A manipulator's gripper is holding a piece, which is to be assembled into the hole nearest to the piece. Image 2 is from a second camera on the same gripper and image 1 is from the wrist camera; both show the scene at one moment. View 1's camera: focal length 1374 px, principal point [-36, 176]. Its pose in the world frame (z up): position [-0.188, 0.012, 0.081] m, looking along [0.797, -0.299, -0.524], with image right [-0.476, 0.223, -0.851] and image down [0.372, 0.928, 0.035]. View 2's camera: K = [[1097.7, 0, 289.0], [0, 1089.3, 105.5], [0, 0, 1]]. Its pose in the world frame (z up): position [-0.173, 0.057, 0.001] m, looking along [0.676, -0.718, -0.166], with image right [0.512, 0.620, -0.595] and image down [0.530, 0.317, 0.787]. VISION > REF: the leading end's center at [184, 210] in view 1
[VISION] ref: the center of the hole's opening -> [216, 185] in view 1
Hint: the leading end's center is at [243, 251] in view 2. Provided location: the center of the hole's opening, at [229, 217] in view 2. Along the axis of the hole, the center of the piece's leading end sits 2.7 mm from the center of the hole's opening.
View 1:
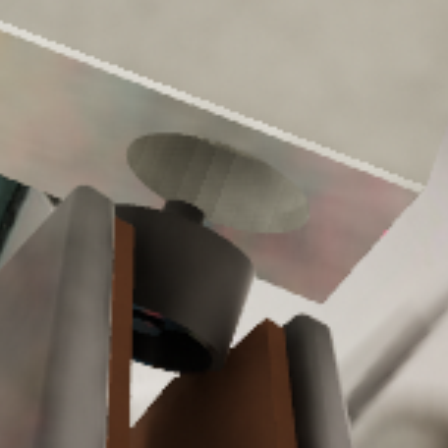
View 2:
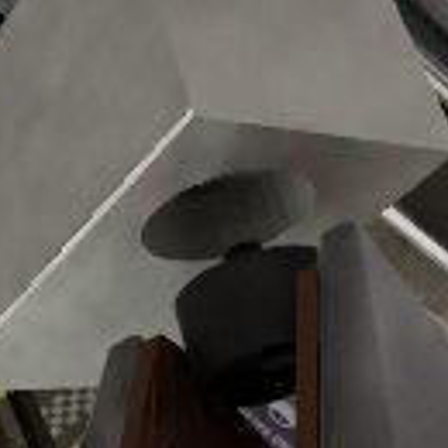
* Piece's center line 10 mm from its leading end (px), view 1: [148, 306]
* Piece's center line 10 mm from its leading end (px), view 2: [272, 342]
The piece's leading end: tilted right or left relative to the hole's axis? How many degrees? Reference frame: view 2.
0 deg
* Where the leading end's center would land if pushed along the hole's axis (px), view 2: [235, 227]
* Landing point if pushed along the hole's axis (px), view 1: [194, 185]
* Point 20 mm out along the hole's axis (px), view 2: [288, 410]
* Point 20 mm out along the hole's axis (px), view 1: [138, 381]
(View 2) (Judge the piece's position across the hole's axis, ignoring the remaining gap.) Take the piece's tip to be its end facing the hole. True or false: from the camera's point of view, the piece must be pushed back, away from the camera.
False
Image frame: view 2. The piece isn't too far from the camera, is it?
Yes, it is.
